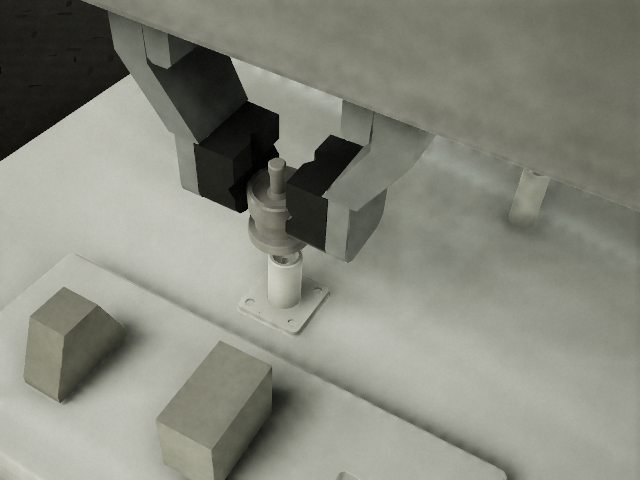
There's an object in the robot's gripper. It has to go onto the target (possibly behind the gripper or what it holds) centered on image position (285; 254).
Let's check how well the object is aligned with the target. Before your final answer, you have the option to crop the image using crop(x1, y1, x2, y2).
crop(190, 130, 370, 310)
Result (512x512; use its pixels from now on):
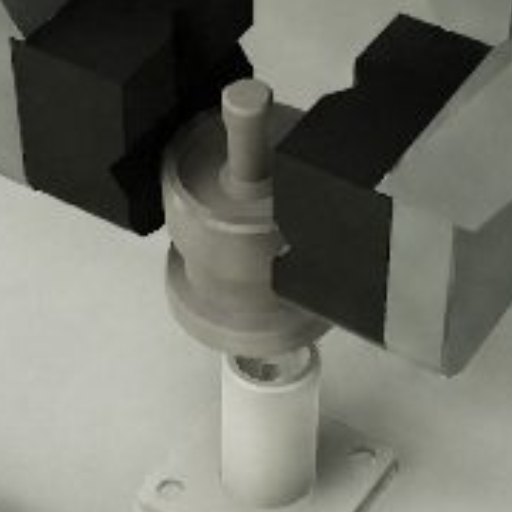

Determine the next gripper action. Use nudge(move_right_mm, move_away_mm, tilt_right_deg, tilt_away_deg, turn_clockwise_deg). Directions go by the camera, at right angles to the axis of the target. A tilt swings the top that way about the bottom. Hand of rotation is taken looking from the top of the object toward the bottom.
nudge(1.2, 2.0, 3, 7, 0)
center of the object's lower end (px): [258, 288]
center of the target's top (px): [271, 354]
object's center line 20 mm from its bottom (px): [248, 112]
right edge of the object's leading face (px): [351, 287]
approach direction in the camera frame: [-0.05, 0.71, 0.70]
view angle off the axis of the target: 44 deg
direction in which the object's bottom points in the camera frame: [0.00, 0.63, 0.78]
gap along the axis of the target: 9.6 mm
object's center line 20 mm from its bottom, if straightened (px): [263, 91]
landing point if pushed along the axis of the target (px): [257, 371]
